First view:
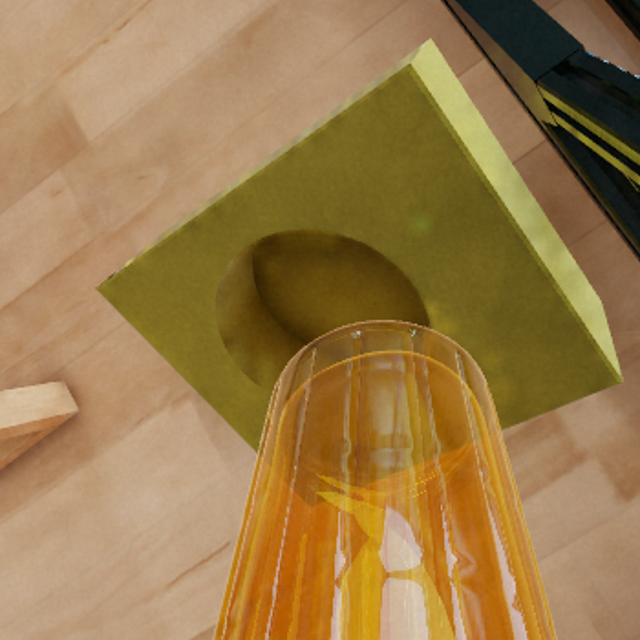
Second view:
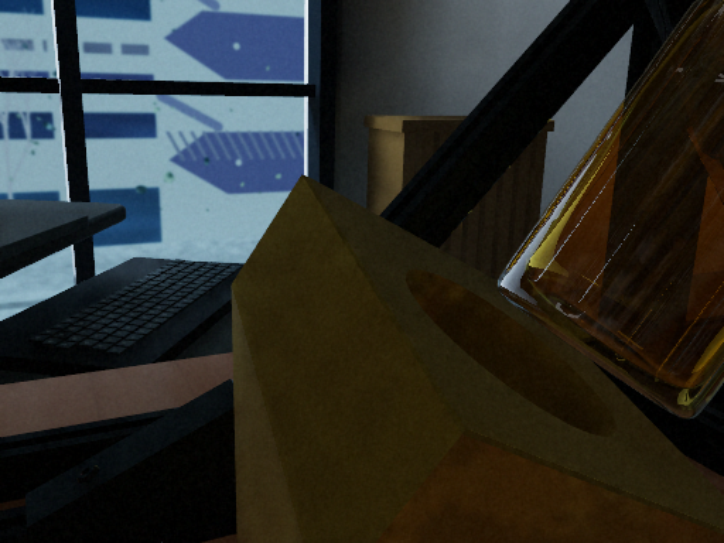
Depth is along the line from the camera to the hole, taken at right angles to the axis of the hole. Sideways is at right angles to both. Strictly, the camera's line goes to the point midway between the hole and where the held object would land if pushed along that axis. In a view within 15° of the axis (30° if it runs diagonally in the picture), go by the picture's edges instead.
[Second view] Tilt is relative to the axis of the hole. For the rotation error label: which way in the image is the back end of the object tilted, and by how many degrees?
Left, 2.9°
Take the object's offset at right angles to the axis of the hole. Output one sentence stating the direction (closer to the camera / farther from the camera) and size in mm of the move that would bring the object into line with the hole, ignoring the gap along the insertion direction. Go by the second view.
Move it 21 mm closer to the camera.
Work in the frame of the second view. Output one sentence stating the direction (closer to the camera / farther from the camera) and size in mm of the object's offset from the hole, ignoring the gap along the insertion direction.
The object is 21 mm farther from the camera.
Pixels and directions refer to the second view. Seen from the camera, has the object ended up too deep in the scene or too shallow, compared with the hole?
Too deep
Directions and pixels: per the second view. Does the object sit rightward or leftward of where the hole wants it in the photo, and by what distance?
Rightward, 15 mm
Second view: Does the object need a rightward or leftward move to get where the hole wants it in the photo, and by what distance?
Leftward, 15 mm
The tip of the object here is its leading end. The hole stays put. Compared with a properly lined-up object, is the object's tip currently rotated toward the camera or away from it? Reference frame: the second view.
The tip is rotated 11.2° toward the camera.
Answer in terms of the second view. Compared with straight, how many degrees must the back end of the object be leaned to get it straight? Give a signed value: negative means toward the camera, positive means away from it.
-11.2°
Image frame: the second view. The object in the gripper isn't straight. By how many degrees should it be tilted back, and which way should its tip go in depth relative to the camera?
11.2°, tip away from the camera
